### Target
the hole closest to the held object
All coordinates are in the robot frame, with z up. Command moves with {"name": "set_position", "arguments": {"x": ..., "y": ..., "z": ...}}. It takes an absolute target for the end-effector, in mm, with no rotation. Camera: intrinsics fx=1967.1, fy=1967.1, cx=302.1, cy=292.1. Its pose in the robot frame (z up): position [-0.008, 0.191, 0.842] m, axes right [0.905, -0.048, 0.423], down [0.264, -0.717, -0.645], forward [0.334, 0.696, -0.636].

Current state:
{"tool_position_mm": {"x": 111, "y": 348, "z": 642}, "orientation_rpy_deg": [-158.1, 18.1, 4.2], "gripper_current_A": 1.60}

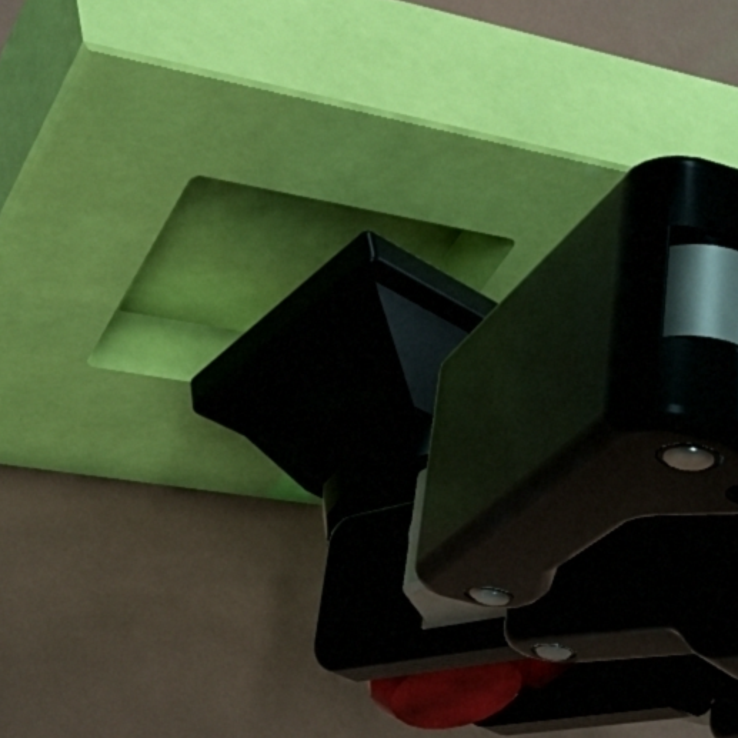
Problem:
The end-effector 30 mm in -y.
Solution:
{"name": "set_position", "arguments": {"x": 111, "y": 318, "z": 642}}
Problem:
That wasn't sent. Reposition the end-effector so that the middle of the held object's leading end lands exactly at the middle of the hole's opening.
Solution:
{"name": "set_position", "arguments": {"x": 98, "y": 362, "z": 636}}
